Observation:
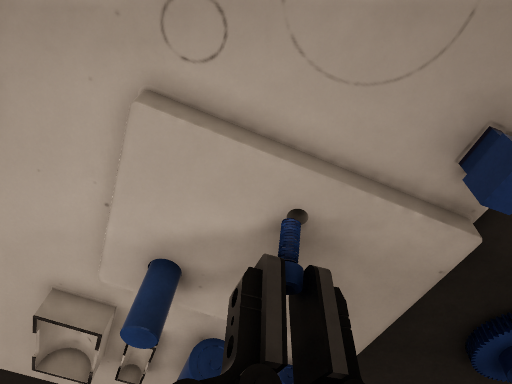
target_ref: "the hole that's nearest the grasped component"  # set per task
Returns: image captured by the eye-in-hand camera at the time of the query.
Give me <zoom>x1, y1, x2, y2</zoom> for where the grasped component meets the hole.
<zoom>260, 210, 360, 310</zoom>
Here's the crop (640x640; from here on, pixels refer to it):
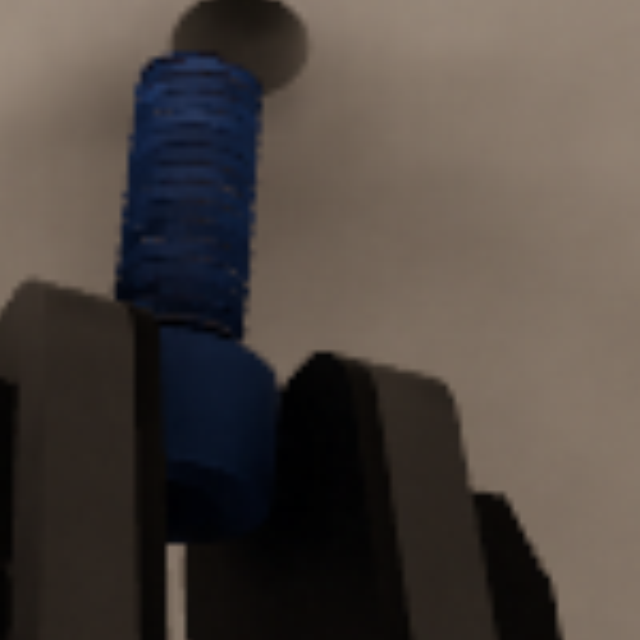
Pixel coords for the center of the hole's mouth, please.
[239, 47]
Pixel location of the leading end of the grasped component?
[200, 81]
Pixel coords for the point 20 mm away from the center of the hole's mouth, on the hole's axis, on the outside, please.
[245, 265]
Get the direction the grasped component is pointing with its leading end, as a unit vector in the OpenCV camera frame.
[0.14, -0.79, 0.60]
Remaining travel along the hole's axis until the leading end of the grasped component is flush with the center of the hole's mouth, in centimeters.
0.31 cm
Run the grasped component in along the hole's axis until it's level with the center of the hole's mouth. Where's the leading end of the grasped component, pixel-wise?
[199, 51]
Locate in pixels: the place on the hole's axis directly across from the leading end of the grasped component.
[240, 77]
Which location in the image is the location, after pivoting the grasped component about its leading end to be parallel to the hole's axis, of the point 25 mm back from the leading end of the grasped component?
[201, 372]
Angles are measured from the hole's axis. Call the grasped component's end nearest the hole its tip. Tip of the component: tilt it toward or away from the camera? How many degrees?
Away, 17°
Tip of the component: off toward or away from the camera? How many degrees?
Toward, 17°
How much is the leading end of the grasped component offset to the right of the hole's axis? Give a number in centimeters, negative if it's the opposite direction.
-0.26
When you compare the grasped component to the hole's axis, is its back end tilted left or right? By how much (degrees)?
left, 5 degrees
